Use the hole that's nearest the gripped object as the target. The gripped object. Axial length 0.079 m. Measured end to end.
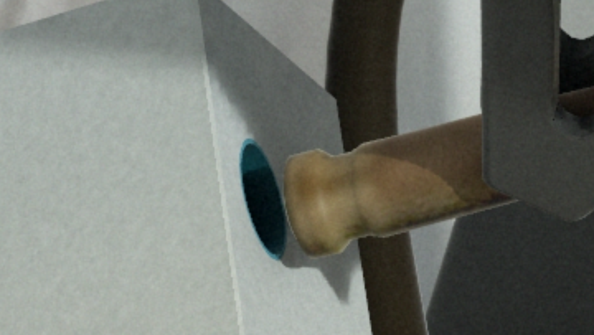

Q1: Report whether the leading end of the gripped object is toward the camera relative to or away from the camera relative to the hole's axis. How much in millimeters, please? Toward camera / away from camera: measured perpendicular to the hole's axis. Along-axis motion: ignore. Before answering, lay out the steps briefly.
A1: Leading end at (295, 208), hole at (263, 199)
Gap along the axis ≈ 3.9 mm
Pushed straight in, it lands at (270, 215)
Its miss has a component of 2.8 px away from the camera
Scale that way ≈ 2.2 px/mm
Offset = 2.8 / 2.2 = 1.3 mm
So: away, 1.3 mm

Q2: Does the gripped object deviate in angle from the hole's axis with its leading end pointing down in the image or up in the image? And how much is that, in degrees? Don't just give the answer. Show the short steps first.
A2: Leading end at (295, 208)
20 mm back along its center line: (426, 175)
If it were straight, that would be at (425, 172)
The difference has a component of 2.5 px down in the image
At about 7.12 px/mm, that's 2.5 / 7.12 = 0.4 mm
Its tail end leans asin(0.4 / 20) = 1° that way, so its leading end points up in the image
So: up, 1°

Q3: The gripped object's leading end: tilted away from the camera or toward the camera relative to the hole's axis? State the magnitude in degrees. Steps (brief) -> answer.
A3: Leading end at (295, 208)
20 mm back along its center line: (426, 175)
If it were straight, that would be at (425, 172)
The difference has a component of 0.0 px toward the camera
At about 1.94 px/mm, that's 0.0 / 1.94 = 0.0 mm
Its tail end leans asin(0.0 / 20) = 0° that way
So: 0°
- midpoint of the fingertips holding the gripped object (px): (528, 165)
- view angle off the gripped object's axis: 72°
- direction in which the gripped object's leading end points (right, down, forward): [-0.91, 0.25, 0.32]
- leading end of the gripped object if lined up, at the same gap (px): (288, 192)
